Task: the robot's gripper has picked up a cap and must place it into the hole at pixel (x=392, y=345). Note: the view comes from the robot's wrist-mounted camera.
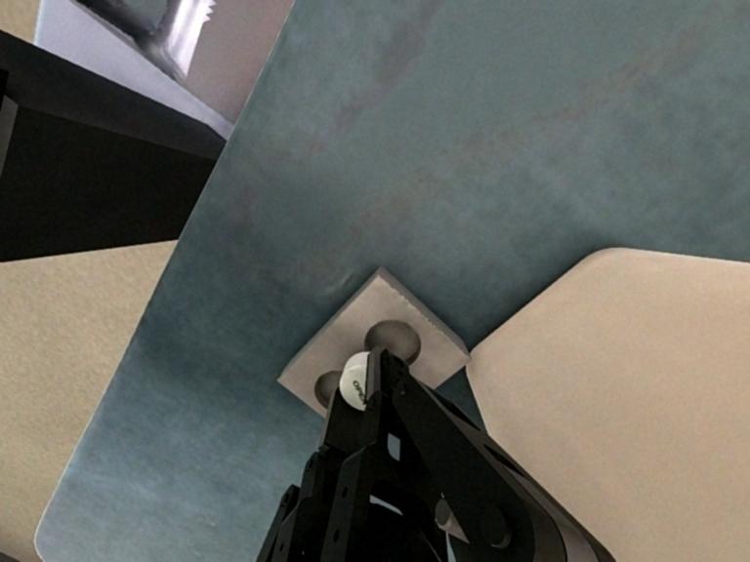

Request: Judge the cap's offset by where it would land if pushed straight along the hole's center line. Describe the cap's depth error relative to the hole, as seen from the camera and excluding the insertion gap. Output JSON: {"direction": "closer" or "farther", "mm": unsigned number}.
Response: {"direction": "farther", "mm": 19.5}
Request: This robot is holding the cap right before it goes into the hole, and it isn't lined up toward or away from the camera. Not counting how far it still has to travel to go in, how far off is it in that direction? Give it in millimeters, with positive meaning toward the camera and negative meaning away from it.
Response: -19.5 mm
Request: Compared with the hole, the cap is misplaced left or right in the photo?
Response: Left
